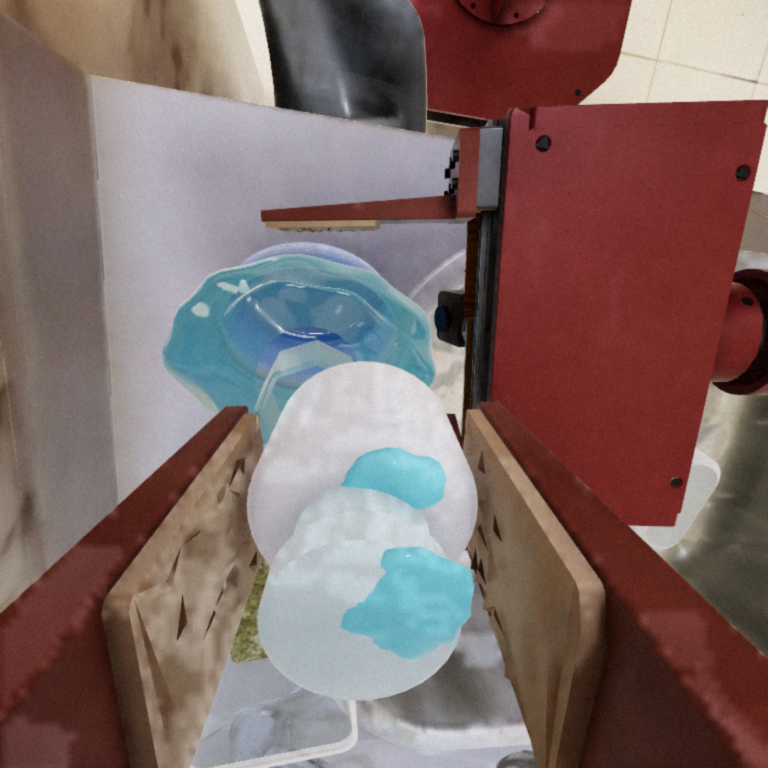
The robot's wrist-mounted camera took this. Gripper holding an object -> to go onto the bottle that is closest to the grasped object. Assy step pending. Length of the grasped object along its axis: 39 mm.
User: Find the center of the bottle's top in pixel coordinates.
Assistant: (313, 415)

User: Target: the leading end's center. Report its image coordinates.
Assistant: (364, 446)

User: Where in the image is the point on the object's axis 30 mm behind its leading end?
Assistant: (362, 566)

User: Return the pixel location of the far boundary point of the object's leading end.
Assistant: (372, 520)

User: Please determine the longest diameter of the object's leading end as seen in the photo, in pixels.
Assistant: 175 px

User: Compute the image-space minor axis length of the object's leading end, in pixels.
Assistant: 158 px

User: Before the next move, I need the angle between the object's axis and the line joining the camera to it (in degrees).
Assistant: 26.1°

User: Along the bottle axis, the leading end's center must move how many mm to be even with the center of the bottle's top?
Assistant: 21 mm

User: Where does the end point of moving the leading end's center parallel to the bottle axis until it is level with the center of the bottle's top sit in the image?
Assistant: (353, 405)

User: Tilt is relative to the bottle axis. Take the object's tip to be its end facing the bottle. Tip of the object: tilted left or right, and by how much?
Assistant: Right by 6.8°

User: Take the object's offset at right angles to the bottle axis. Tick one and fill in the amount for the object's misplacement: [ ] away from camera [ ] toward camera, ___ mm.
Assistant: Toward camera, 1 mm
